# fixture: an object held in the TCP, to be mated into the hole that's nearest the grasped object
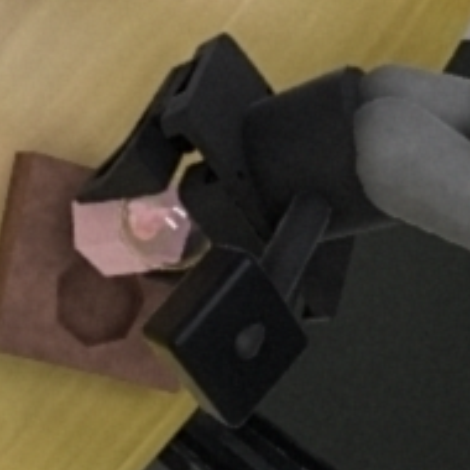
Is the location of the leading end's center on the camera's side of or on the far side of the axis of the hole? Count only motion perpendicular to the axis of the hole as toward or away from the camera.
camera's side
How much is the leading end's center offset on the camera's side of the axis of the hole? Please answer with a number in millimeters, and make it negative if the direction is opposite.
14
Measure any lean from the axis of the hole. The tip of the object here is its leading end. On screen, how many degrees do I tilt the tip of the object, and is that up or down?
12°, up
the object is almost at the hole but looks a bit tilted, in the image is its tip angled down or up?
its tip is angled down.
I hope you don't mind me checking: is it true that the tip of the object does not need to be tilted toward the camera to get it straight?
Yes
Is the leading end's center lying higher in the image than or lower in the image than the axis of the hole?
higher
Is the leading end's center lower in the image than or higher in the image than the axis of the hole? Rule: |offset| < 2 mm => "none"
higher
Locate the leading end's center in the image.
[111, 227]
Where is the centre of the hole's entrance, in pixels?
[99, 299]
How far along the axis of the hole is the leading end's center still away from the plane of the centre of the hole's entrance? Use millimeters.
Can't tell exactly from this far: roughly 1 to 41 mm. A closer look would help.
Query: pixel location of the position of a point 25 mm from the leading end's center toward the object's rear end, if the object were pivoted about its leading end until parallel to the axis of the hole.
[133, 233]
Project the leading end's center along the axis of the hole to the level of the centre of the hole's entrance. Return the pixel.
[98, 223]
